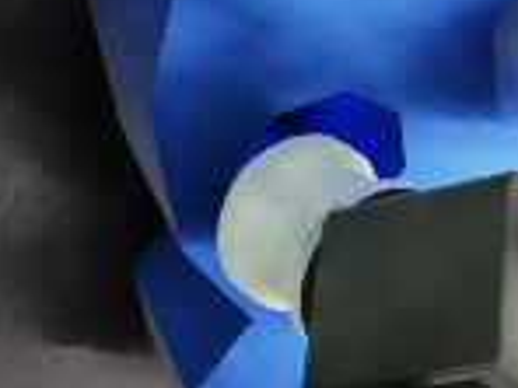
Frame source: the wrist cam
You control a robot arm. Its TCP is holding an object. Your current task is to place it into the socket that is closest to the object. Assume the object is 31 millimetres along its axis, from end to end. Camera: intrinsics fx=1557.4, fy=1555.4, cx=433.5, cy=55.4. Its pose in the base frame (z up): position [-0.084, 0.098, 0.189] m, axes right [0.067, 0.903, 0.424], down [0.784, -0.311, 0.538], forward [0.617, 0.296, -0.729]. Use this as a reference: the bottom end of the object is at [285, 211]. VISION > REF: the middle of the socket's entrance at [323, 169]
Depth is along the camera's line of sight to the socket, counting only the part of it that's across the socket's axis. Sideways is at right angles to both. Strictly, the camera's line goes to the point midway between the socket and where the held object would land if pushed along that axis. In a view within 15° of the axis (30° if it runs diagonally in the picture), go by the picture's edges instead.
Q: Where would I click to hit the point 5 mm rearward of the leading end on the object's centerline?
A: [313, 230]

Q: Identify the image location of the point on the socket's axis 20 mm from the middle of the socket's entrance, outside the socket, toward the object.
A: [400, 291]

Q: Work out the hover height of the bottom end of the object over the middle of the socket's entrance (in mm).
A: 5 mm

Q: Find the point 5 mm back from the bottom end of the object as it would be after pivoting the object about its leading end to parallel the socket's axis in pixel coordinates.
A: [303, 241]

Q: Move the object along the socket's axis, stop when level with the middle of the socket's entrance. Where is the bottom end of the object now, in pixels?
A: [268, 182]

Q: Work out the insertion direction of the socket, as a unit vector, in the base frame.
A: [0.00, 0.00, -1.00]

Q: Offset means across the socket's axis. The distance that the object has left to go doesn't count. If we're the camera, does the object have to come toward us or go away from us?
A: away from us

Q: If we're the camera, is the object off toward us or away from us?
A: toward us

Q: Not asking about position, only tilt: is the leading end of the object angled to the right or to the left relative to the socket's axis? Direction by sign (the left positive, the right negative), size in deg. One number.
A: 17

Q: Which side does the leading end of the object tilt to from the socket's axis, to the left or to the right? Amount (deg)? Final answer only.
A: left, 17°

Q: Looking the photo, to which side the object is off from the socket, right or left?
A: Left

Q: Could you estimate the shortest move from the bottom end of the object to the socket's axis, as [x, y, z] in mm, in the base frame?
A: [0.9, 6.1, 0.0]

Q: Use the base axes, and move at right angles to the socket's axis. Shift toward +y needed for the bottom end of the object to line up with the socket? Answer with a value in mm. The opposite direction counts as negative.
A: 6
